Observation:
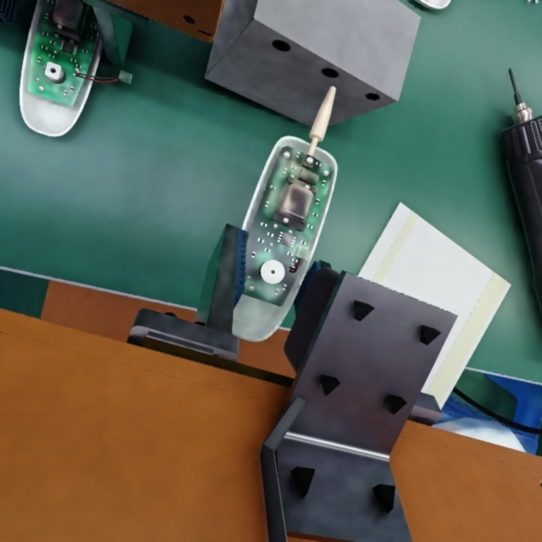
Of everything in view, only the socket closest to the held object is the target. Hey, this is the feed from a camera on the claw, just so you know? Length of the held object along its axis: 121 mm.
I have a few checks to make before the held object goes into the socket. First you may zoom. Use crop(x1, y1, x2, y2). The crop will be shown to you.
crop(280, 30, 410, 160)
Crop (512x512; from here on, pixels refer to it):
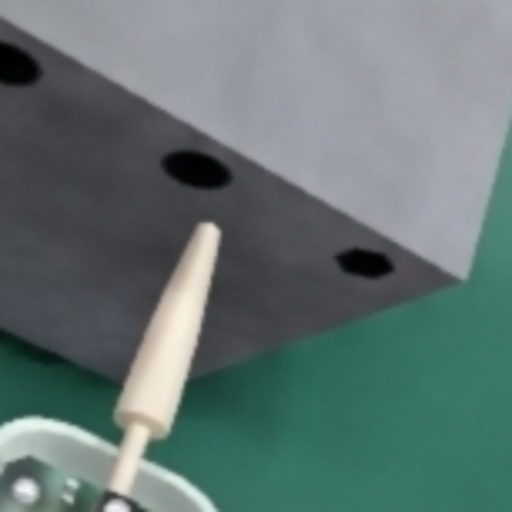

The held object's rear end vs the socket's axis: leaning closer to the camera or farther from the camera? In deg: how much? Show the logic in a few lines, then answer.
If it were straight, the held object would be seen about 65° from end-on
It's seen about 60° from end-on
Its rear end leans 65 - 60 = 5° closer to the camera, so its leading end points farther from the camera
=> closer, 5°

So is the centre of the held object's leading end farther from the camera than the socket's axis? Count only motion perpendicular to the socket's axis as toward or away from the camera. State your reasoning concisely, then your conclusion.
Leading end at (208, 229), socket at (196, 170)
Gap along the axis ≈ 9.1 mm
Pushed straight in, it lands at (229, 152)
Its miss has a component of 25.1 px closer to the camera
Scale that way ≈ 4.46 px/mm
Offset = 25.1 / 4.46 = 5.6 mm
=> no

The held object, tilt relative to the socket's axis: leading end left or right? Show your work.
Leading end at (208, 229)
30 mm back along its center line: (125, 469)
If it were straight, that would be at (141, 482)
The difference has a component of 19.6 px left
At about 8.67 px/mm, that's 19.6 / 8.67 = 2.3 mm
Its rear end leans asin(2.3 / 30) = 4° that way, so its leading end points right
=> right
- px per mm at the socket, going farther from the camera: 4.3
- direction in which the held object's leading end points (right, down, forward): [0.33, -0.94, 0.04]
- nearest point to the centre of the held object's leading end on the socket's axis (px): (177, 244)
